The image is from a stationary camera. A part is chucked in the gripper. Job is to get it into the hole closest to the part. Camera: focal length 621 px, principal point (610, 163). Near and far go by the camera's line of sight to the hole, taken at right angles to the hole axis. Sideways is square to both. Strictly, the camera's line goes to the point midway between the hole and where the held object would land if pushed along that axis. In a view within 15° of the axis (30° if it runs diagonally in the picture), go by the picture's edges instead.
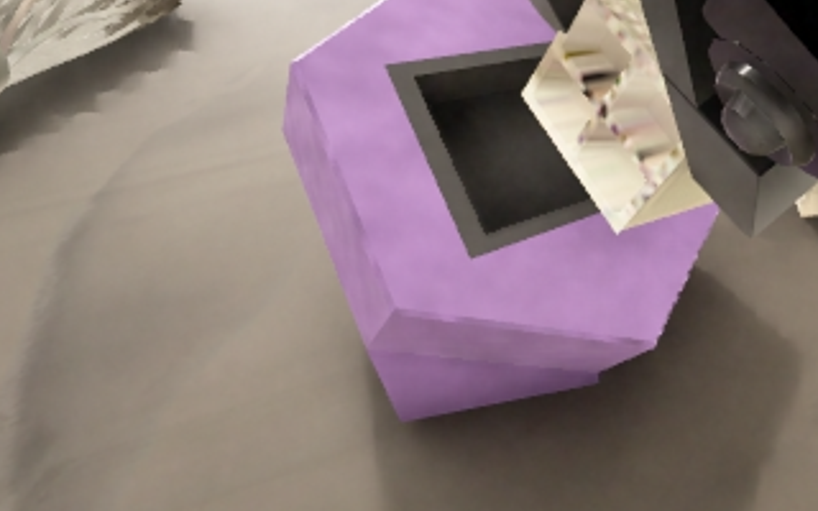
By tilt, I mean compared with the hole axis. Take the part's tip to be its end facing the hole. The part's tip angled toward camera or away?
toward
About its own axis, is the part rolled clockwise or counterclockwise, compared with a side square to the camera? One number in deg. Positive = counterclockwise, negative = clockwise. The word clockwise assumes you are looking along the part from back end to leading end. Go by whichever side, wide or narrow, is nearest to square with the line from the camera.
-25
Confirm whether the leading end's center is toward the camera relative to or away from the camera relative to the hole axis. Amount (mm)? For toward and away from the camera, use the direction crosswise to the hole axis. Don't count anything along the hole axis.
toward, 6 mm
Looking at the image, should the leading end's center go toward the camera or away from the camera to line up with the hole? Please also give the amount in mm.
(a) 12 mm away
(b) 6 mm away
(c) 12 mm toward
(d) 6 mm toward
b
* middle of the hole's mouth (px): (546, 128)
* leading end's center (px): (647, 147)
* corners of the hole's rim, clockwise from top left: (413, 76), (593, 48), (662, 173), (485, 234)
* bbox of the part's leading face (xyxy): [521, 86, 754, 234]
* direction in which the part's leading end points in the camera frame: [-0.50, 0.64, 0.58]
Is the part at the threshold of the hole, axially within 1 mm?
no
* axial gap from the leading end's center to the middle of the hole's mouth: 17 mm
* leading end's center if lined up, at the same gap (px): (603, 54)
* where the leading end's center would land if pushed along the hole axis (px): (581, 209)
